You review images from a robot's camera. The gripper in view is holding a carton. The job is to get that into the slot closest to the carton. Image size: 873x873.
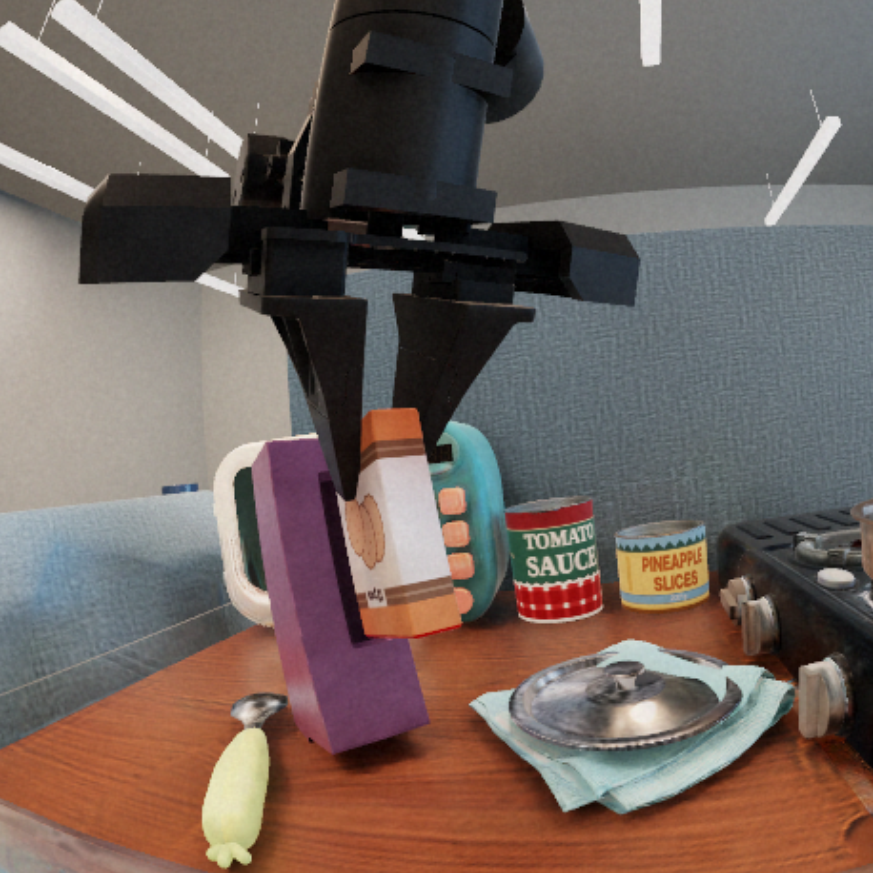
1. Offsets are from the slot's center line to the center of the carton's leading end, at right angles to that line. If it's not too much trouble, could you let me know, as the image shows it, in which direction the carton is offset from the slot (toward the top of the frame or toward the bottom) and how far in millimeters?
Toward the top of the frame, 4.5 mm
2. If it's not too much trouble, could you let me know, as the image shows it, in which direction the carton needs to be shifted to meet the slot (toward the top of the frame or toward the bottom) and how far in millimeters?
Toward the bottom of the frame, 4.5 mm
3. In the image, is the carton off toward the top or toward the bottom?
Top
